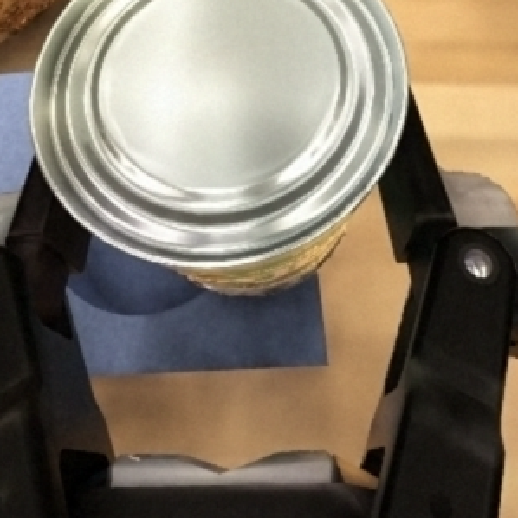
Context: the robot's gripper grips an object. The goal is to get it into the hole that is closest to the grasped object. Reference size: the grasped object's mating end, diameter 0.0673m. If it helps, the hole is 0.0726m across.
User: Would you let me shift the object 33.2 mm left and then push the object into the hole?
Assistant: Not yet. Swing the object's tail end 2° left and 3° up in the image, pivoting on its lower end. Then make that move, and slide it straight in.
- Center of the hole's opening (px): (150, 190)
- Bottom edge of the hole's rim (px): (135, 315)
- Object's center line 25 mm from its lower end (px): (240, 151)
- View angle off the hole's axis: 25°
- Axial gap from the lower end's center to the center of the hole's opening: 5.6 mm
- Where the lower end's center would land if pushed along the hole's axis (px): (248, 182)
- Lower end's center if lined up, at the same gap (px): (145, 184)
